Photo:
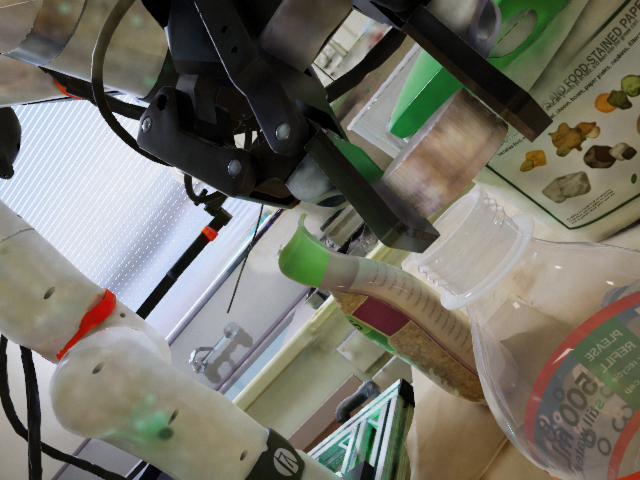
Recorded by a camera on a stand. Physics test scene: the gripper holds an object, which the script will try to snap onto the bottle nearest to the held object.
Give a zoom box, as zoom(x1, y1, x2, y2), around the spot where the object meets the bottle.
zoom(340, 50, 620, 330)
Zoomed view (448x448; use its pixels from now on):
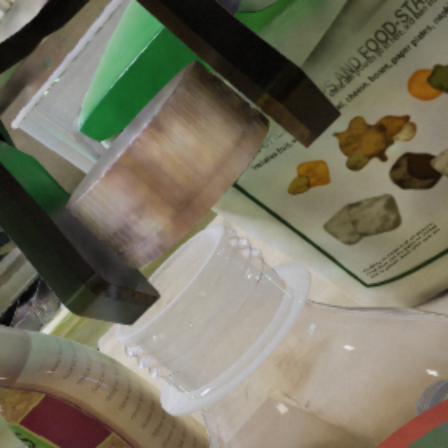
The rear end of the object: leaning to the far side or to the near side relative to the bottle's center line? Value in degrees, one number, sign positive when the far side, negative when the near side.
0
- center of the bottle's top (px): [167, 281]
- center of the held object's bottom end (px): [197, 196]
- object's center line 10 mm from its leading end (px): [149, 154]
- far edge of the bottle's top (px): [157, 268]
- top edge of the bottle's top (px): [222, 222]
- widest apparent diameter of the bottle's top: 158 px
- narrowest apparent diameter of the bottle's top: 36 px
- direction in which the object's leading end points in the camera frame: [0.76, 0.64, 0.07]
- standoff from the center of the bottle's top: 6.2 mm
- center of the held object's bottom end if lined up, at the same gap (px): [138, 257]
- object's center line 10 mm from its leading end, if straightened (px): [149, 154]
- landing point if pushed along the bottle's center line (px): [226, 221]
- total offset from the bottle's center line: 13.3 mm
